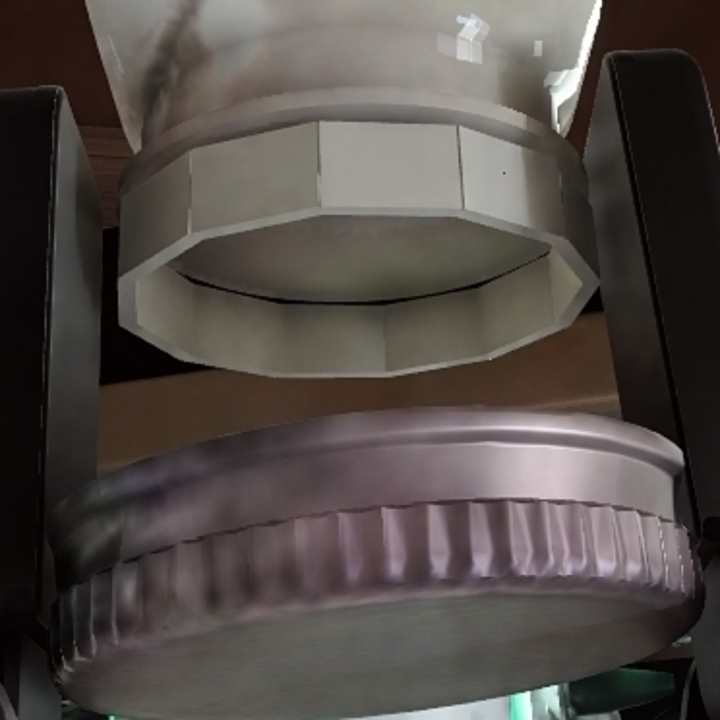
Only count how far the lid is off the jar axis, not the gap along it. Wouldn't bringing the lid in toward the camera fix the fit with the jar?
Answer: No
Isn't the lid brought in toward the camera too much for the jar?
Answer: Yes
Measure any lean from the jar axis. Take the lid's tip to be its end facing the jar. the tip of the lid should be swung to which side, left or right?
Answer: right
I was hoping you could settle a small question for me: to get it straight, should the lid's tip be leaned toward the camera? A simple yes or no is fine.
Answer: Yes
